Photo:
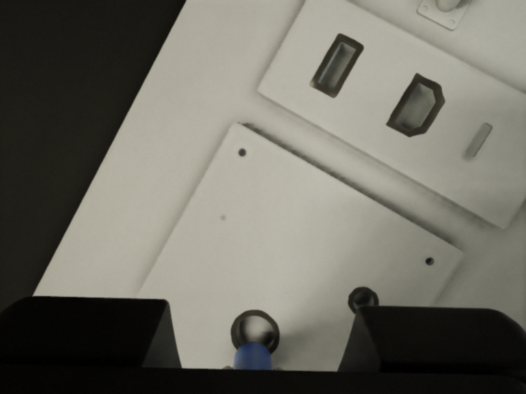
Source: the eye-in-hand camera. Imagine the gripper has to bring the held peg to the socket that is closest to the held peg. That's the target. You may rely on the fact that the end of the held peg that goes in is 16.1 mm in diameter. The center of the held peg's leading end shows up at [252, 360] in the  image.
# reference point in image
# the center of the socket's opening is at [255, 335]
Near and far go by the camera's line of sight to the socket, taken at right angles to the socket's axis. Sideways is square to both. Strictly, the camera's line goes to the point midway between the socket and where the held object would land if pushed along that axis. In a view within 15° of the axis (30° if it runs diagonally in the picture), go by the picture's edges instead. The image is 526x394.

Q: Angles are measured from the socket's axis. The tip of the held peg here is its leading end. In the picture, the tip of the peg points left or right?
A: left
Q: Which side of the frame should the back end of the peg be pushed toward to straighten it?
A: Left
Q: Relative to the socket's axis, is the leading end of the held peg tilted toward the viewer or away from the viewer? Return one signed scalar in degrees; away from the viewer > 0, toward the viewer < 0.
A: 9.6
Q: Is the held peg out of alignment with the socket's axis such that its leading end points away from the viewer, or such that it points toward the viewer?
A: away
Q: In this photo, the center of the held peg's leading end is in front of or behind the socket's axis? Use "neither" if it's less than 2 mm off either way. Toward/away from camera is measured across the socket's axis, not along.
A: behind
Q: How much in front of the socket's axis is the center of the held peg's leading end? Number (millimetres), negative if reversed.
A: -8
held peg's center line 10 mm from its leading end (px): [252, 368]
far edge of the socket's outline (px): [248, 352]
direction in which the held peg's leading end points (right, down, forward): [-0.02, 0.07, 1.00]
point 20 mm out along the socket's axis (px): [247, 354]
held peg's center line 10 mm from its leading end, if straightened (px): [248, 371]
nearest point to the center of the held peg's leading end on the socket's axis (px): [253, 339]
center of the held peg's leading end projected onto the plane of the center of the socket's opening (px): [254, 355]
